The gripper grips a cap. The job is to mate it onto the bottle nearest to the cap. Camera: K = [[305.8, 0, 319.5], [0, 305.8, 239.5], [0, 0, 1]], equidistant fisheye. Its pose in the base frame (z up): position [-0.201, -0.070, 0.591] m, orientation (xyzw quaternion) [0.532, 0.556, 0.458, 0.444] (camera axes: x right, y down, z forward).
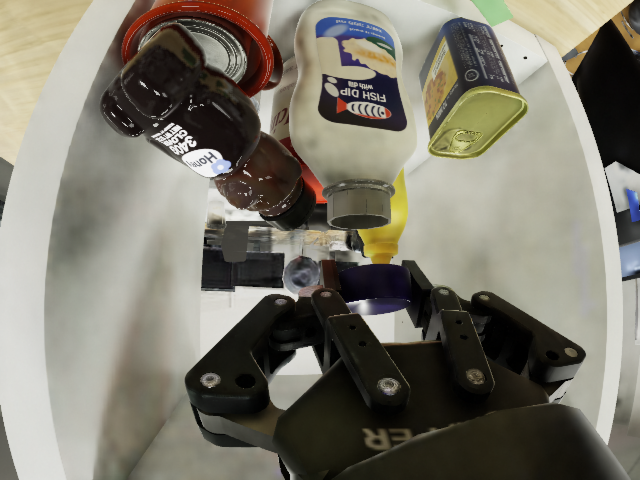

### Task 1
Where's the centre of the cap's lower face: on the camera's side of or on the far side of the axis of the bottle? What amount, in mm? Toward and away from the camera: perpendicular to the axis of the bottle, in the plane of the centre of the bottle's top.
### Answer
Unclear from this view: probably between 4 mm to the camera's side and 6 mm to the far side. A closer look or another angle would help.

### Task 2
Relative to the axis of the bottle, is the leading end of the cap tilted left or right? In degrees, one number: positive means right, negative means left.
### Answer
-3

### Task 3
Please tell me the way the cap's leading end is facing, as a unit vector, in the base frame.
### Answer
[0.26, 0.00, -0.96]
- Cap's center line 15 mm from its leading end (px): [373, 304]

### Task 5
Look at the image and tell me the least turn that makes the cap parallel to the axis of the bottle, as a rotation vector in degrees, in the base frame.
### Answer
[0, 15, 0]
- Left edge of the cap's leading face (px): [332, 278]

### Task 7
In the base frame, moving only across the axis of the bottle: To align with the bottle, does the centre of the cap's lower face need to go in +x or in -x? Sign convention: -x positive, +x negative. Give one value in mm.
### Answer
-1
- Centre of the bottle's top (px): [359, 222]

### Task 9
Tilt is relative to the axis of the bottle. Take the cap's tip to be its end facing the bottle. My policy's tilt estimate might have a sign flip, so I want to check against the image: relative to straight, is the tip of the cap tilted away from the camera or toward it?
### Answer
The tip is tilted away from the camera.
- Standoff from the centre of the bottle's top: 29 mm

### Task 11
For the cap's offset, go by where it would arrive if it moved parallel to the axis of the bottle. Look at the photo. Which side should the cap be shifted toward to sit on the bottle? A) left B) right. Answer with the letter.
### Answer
A
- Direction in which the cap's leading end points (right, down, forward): [0.00, -0.90, 0.44]
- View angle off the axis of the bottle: 76°
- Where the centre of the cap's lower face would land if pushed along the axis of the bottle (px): [370, 222]

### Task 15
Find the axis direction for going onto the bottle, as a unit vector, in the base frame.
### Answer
[0.00, 0.00, -1.00]
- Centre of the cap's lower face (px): [371, 276]
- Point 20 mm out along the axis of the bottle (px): [360, 259]
